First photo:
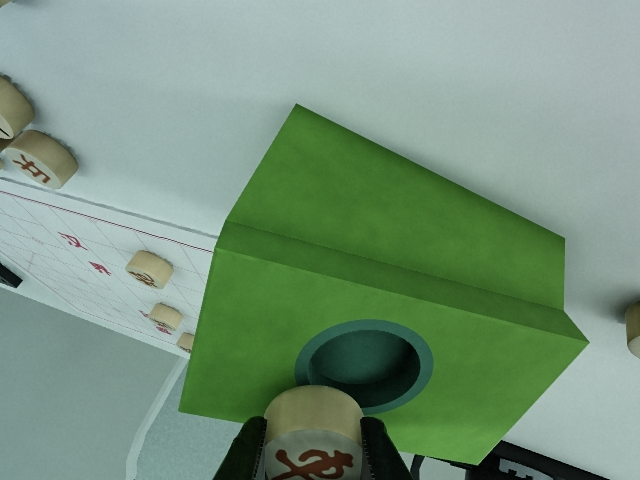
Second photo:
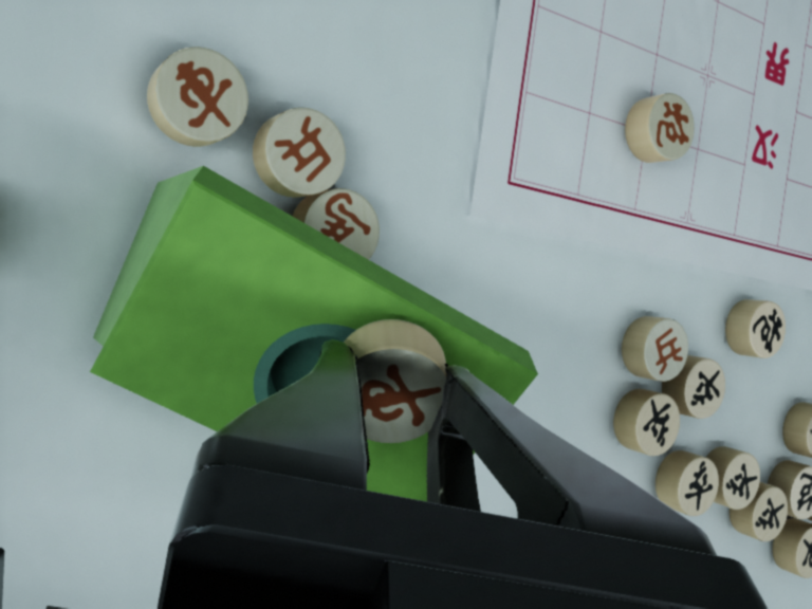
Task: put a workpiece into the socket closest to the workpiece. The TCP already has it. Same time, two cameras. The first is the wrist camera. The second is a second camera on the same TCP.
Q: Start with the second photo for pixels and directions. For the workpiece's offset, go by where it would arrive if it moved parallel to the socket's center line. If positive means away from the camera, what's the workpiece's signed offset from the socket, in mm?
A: -8.9 mm

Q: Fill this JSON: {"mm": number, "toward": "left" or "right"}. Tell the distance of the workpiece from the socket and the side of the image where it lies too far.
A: {"mm": 14.4, "toward": "right"}

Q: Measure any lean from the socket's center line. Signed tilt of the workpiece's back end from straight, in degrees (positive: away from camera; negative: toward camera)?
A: +5°
